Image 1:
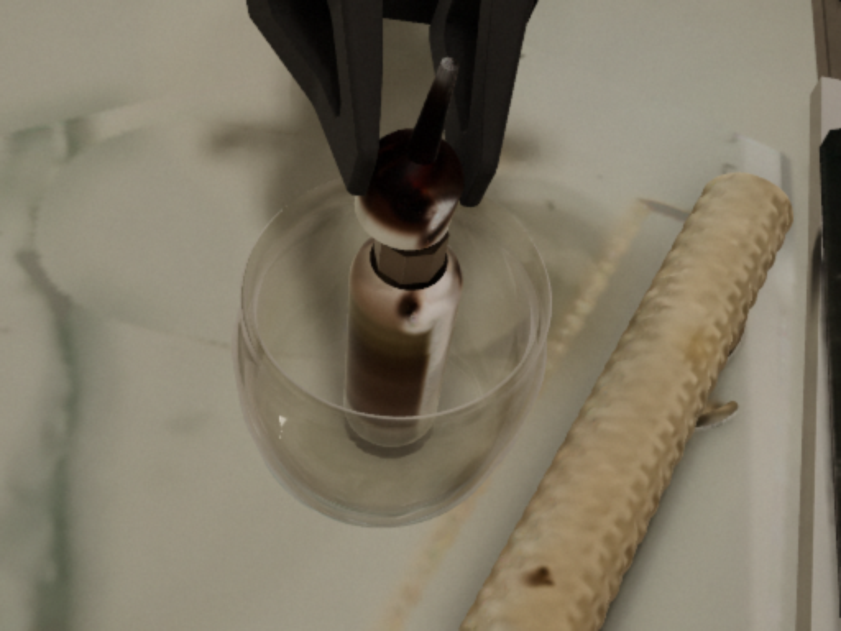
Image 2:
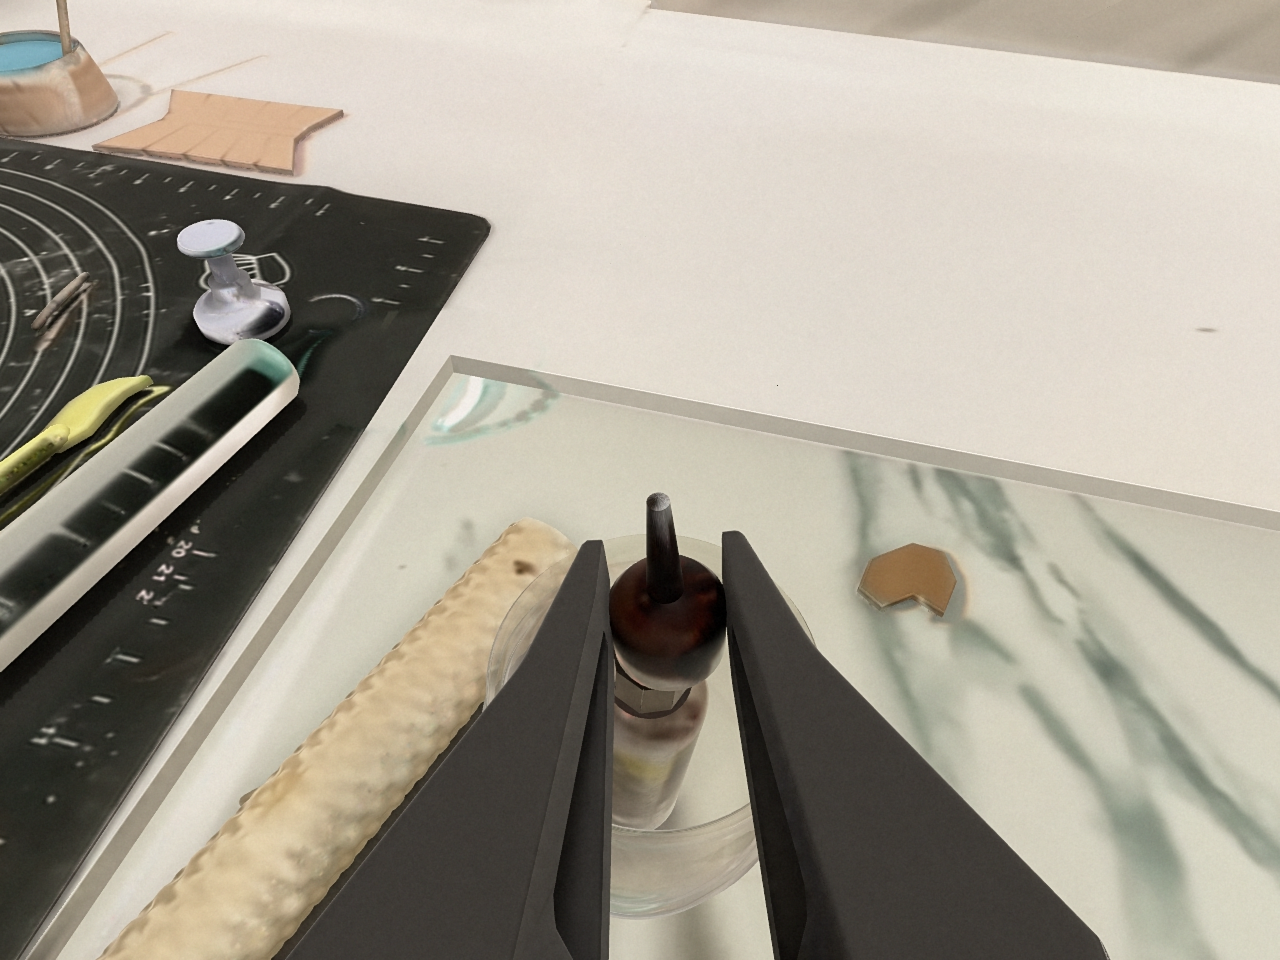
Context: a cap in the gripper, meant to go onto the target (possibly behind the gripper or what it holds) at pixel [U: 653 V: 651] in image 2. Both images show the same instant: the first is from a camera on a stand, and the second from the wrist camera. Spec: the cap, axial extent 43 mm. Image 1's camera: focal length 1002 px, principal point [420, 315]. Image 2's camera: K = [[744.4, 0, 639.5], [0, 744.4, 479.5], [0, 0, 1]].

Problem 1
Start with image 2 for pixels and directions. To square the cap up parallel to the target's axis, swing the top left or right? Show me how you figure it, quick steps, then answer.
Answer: Bottom at [669, 641]
30 mm back along its center line: [662, 550]
If it were straight, that would be at [686, 547]
The difference has a component of 23.5 px left
At about 6.55 px/mm, that's 23.5 / 6.55 = 3.6 mm
Its top leans asin(3.6 / 30) = 7° that way, so its bottom points right
Answer: Right
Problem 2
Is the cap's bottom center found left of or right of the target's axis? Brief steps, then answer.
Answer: Bottom at [669, 641], target at [653, 651]
Gap along the axis ≈ 4.4 mm
Pushed straight on, it lands at [667, 652]
Its miss has a component of 14.9 px right
Scale that way ≈ 5.32 px/mm
Offset = 14.9 / 5.32 = 2.8 mm
Answer: Right
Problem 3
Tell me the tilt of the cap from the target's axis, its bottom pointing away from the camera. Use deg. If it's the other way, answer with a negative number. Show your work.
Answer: If it were straight, the cap would be seen about 29° from end-on
It's seen about 27° from end-on
Its top leans 29 - 27 = 2° toward the camera, so its bottom points away from the camera
Answer: 2
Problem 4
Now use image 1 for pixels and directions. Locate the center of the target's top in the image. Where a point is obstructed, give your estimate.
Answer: [412, 227]
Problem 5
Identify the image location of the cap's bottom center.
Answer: [401, 214]
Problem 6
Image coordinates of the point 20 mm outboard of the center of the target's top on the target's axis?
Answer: [422, 166]
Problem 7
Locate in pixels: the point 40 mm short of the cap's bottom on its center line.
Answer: [447, 73]
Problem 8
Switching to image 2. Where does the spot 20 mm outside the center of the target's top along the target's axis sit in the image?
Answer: [660, 595]
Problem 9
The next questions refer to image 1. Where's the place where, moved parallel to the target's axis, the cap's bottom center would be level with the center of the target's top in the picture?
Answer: [399, 227]
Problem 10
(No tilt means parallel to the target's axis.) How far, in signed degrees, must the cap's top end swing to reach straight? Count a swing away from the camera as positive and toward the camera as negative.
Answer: -2°
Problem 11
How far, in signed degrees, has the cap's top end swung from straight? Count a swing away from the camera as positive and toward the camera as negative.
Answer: +2°
